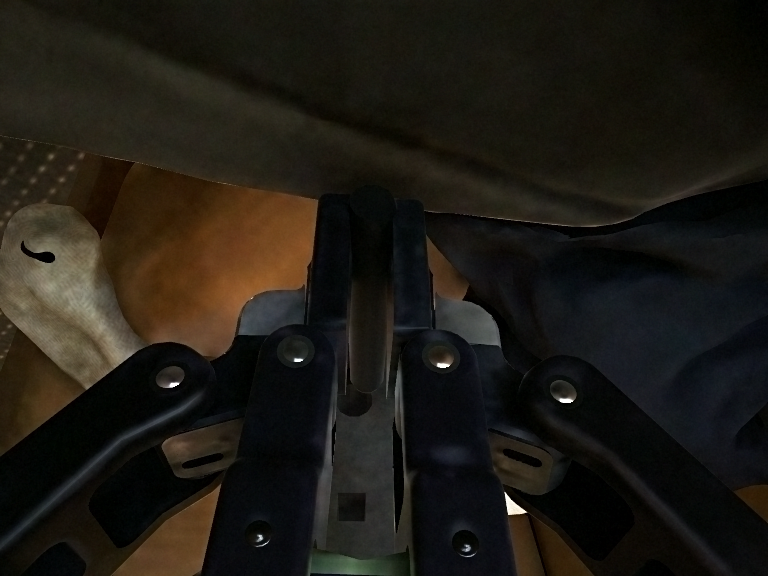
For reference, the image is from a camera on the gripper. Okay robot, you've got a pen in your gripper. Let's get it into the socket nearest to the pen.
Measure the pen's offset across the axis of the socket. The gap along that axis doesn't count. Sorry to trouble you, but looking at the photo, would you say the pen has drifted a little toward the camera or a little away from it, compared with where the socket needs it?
away

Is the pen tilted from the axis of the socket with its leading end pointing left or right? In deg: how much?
0°

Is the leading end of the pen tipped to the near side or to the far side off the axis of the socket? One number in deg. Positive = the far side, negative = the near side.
7

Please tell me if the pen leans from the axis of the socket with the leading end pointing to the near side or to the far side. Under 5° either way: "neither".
far side

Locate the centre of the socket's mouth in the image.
[354, 400]

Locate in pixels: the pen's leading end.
[366, 380]

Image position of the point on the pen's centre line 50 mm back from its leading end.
[369, 308]

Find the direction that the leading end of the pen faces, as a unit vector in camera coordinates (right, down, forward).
[-0.04, 0.51, 0.86]

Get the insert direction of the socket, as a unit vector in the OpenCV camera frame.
[-0.04, 0.62, 0.79]

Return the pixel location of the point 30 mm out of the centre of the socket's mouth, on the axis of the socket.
[354, 353]

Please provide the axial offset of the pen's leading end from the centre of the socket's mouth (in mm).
8.9 mm

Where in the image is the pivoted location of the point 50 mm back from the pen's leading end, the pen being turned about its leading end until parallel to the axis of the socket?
[370, 288]

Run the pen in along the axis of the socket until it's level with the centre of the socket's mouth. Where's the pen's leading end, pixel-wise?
[366, 393]
